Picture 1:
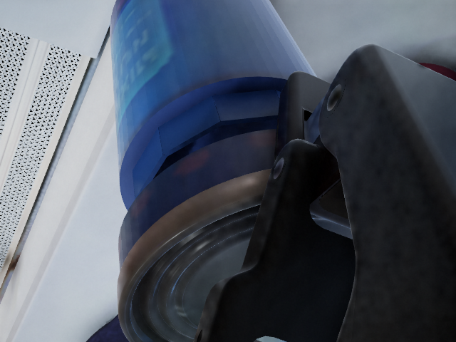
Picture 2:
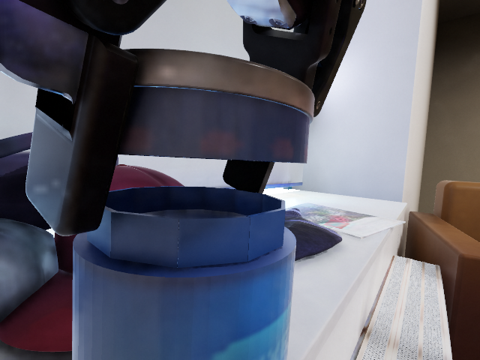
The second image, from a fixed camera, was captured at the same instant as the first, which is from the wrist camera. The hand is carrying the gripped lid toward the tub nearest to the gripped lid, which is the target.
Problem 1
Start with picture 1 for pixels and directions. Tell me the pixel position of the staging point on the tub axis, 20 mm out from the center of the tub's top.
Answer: (264, 259)
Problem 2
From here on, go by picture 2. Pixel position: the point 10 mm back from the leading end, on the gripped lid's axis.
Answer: (198, 129)
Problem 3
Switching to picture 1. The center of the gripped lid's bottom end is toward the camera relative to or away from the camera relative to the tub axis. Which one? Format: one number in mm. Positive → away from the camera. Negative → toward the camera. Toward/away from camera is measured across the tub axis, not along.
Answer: -3
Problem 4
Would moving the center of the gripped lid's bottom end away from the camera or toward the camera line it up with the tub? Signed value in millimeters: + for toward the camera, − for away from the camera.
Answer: -3
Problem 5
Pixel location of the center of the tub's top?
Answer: (246, 205)
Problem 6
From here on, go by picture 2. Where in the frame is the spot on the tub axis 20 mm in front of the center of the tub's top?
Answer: (198, 140)
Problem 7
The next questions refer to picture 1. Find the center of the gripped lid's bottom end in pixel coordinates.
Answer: (255, 235)
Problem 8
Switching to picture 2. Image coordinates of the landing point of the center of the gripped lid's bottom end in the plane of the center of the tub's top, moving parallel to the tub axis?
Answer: (196, 197)
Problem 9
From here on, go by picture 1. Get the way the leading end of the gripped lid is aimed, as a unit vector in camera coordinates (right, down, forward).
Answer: [-0.21, -0.67, 0.71]
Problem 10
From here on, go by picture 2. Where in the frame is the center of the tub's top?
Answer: (196, 196)
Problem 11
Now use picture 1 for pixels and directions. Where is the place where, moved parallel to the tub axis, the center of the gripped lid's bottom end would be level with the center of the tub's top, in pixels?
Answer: (243, 199)
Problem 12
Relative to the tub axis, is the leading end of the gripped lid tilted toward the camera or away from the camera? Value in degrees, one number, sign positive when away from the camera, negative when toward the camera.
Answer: 0
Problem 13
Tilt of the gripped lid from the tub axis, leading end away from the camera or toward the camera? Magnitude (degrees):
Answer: 0°
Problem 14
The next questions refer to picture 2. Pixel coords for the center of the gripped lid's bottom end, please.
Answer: (197, 158)
